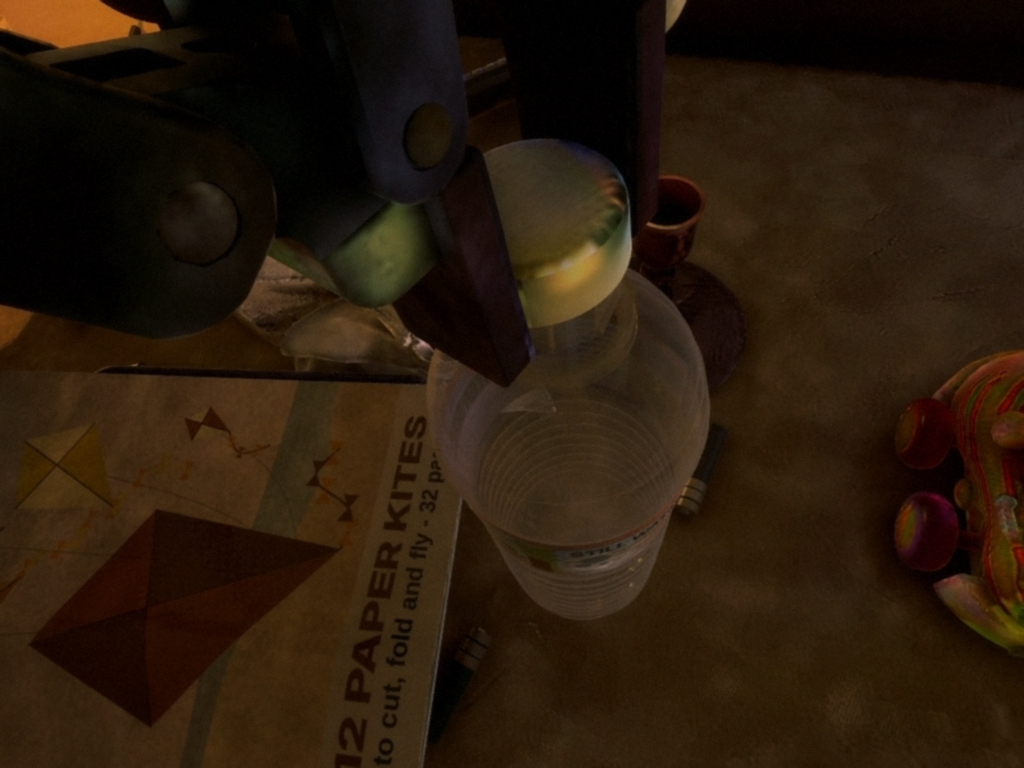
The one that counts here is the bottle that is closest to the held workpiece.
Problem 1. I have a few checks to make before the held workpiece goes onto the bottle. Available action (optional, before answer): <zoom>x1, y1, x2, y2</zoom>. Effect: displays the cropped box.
<zoom>400, 90, 690, 380</zoom>
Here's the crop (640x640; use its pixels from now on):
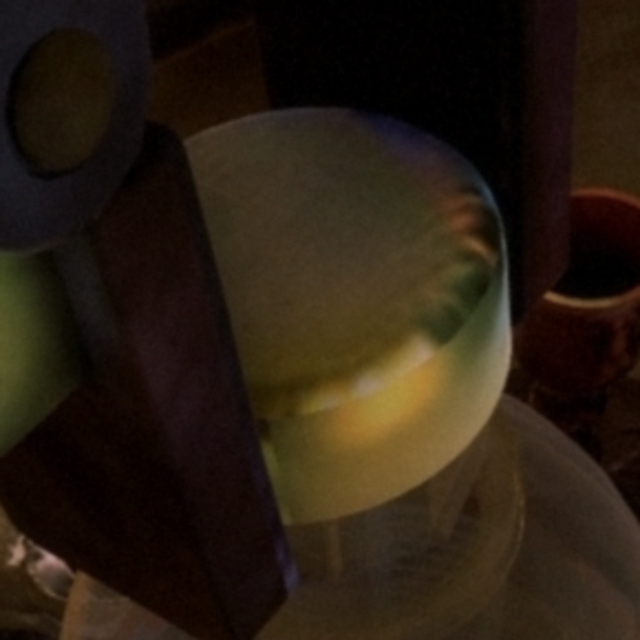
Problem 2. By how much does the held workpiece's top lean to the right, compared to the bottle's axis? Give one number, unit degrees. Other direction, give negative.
-3
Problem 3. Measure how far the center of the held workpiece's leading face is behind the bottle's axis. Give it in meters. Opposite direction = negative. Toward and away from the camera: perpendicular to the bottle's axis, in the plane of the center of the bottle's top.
-0.0025
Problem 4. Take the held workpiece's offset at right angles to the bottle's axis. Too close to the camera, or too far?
Too close.
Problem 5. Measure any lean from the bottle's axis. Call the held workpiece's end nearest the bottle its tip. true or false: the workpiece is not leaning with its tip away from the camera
true
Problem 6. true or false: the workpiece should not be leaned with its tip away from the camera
false
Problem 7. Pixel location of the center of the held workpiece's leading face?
[300, 360]
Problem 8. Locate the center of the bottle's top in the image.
[331, 400]
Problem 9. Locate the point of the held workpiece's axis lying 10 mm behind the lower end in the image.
[277, 251]
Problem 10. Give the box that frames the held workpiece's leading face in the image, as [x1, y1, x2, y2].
[101, 218, 511, 527]
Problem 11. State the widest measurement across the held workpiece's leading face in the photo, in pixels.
415 px
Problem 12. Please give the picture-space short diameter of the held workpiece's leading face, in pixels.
301 px
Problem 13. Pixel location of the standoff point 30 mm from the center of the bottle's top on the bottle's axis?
[293, 56]
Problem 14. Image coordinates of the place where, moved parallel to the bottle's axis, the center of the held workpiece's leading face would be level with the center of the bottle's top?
[309, 429]
